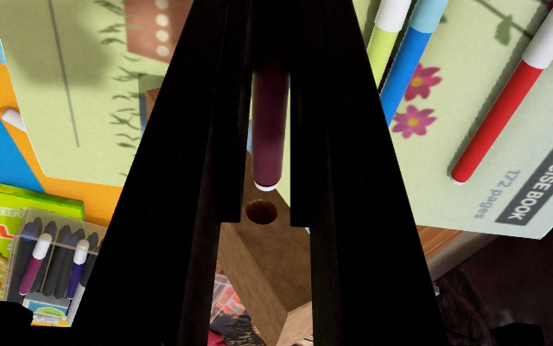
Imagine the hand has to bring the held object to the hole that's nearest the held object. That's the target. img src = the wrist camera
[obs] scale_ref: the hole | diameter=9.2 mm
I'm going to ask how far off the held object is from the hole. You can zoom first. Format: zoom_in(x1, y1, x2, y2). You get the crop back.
zoom_in(210, 120, 350, 260)
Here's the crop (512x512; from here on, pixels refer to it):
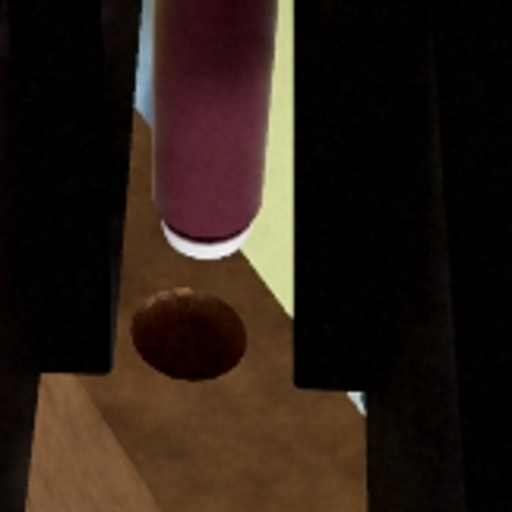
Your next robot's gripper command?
Swing the held object's tail end 6 deg right and 6 deg away from the camera, pivoting on its leading end. Then push it straight in.
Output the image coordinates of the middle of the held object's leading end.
(205, 235)
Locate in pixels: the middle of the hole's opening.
(189, 334)
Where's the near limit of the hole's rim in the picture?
(178, 379)
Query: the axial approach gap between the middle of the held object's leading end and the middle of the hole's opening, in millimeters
11.8 mm
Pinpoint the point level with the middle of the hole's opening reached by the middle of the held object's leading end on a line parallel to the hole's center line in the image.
(183, 334)
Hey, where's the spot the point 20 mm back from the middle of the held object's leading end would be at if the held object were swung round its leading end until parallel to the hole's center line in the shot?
(251, 34)
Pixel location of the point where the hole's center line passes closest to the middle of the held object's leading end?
(211, 235)
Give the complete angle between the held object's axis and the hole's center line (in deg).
8 deg
